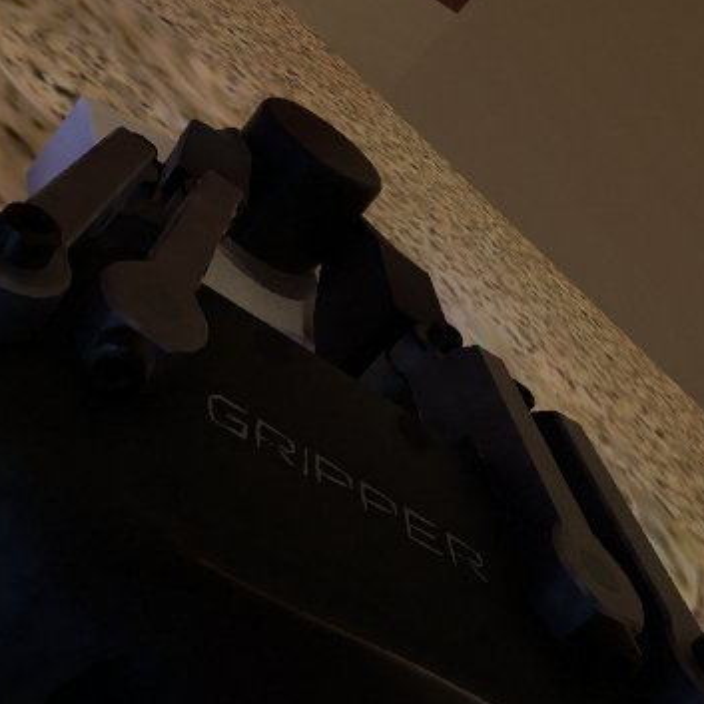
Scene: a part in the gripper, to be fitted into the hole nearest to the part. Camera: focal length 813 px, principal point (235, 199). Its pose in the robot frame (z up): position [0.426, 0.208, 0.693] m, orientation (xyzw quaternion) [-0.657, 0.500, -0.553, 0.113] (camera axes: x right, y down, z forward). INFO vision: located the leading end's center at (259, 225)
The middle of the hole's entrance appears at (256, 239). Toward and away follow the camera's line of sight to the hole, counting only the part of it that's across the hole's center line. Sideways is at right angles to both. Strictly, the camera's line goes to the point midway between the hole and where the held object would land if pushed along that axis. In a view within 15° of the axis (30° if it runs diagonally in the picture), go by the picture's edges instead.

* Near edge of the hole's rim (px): (233, 265)
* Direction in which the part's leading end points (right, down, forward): [-0.56, 0.74, 0.37]
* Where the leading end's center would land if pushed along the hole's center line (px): (248, 237)
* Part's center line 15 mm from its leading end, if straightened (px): (303, 176)
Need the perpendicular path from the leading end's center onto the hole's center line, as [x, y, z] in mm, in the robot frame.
[0.9, -2.3, 0.0]
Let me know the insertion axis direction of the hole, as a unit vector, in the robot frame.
[0.00, 0.00, -1.00]
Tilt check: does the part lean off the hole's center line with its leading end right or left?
Right
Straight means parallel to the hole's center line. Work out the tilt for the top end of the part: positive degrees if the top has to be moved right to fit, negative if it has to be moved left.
+4°
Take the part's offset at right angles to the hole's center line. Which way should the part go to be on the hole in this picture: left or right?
right
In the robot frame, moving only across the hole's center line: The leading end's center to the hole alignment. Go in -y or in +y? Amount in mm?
2.3 mm -y
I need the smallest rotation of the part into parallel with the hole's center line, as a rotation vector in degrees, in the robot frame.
[3, -1, 0]
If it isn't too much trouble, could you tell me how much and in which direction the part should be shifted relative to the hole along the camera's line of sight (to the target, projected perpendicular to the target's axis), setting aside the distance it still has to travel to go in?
1.9 mm away from the camera
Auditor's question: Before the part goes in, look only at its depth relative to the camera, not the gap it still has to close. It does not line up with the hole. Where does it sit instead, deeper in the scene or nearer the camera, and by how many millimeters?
Nearer the camera, 1.9 mm
